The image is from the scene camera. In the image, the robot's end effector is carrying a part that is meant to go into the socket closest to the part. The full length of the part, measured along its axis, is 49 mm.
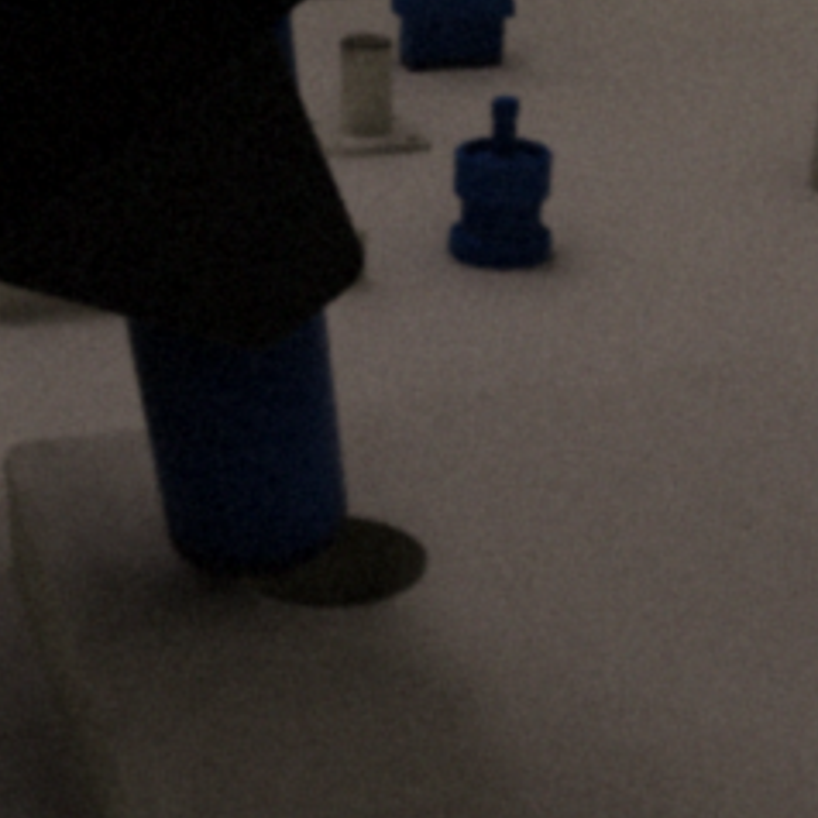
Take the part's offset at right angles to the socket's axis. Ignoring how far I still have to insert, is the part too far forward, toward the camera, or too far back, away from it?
It's too far back.
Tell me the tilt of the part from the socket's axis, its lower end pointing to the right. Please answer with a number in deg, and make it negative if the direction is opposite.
+6
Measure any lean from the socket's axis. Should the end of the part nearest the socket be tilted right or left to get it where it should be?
left
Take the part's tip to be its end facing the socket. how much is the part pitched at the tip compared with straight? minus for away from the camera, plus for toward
-14°
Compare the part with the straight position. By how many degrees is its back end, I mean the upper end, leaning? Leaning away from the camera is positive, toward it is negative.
-14°
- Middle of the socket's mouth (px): [330, 558]
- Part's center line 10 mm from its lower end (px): [244, 431]
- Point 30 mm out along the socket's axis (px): [330, 230]
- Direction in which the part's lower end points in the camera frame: [0.05, 0.74, 0.67]
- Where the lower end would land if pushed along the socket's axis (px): [258, 543]
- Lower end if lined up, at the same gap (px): [330, 533]
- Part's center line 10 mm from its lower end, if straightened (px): [256, 415]
